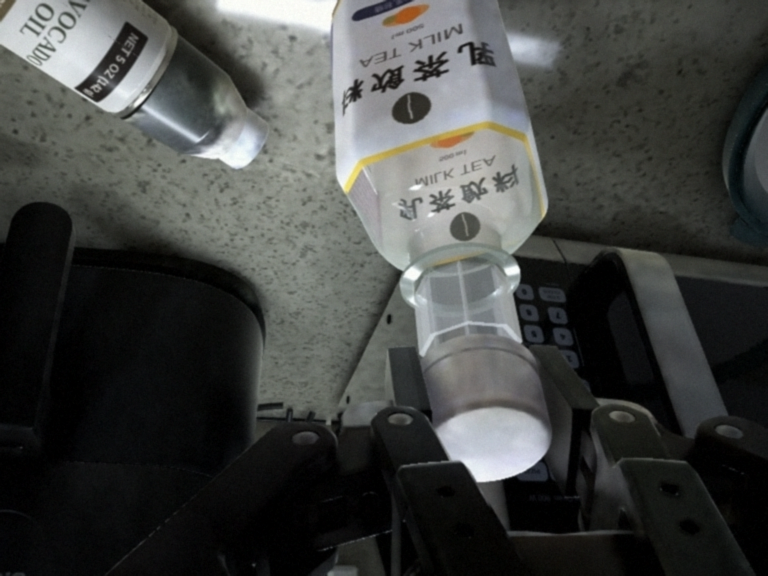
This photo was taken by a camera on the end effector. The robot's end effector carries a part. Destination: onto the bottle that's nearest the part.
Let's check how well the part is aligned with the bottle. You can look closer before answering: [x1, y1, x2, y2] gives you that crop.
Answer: [390, 300, 600, 510]
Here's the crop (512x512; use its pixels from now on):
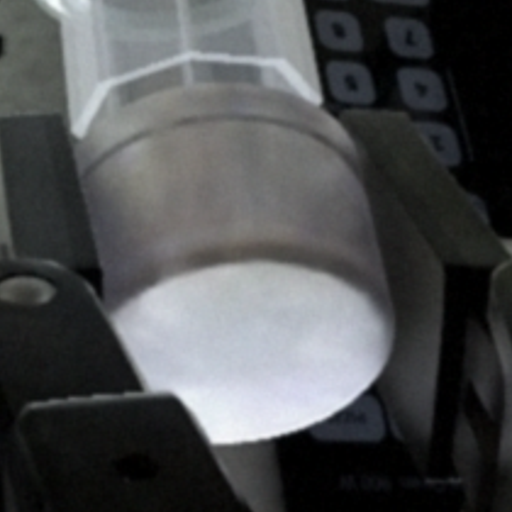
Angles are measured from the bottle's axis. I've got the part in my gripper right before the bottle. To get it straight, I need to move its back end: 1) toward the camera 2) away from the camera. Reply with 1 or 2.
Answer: 2
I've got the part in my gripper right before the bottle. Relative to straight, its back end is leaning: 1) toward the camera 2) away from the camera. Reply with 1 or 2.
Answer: 1
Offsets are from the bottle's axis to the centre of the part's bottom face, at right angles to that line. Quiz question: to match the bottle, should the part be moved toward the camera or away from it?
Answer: Toward it
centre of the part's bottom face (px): (206, 183)
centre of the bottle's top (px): (195, 117)
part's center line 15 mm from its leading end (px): (226, 300)
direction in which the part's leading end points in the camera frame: [-0.03, -0.67, 0.74]
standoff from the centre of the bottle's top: 6.2 mm
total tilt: 13°
